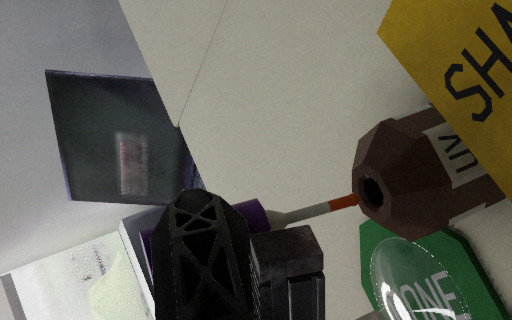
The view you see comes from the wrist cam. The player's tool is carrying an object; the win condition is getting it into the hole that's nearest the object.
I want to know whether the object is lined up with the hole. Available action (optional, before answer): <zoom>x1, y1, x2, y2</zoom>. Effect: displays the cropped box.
<zoom>270, 120, 410, 260</zoom>
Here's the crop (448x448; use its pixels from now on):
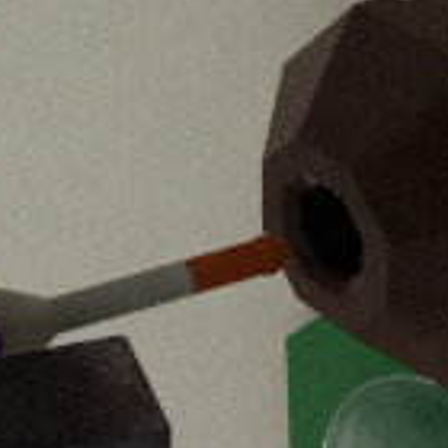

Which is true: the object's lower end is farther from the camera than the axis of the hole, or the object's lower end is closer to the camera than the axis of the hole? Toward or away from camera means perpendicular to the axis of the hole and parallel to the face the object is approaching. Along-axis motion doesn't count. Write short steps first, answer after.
Leading end at (284, 249), hole at (321, 235)
Gap along the axis ≈ 7.5 mm
Pushed straight in, it lands at (337, 227)
Its miss has a component of 18.2 px closer to the camera
Scale that way ≈ 4.83 px/mm
Offset = 18.2 / 4.83 = 3.8 mm
=> Closer

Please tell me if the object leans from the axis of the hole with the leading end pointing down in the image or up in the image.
Down

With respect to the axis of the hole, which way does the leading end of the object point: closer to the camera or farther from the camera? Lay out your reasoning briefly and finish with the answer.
If it were straight, the object would be seen about 59° from end-on
It's seen about 67° from end-on
Its tail end leans 67 - 59 = 8° farther from the camera, so its leading end points closer to the camera
=> Closer
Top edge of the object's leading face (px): (278, 231)
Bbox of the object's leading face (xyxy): [275, 231, 293, 268]
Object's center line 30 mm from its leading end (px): (31, 322)
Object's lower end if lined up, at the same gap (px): (269, 258)
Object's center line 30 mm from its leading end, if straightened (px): (54, 347)
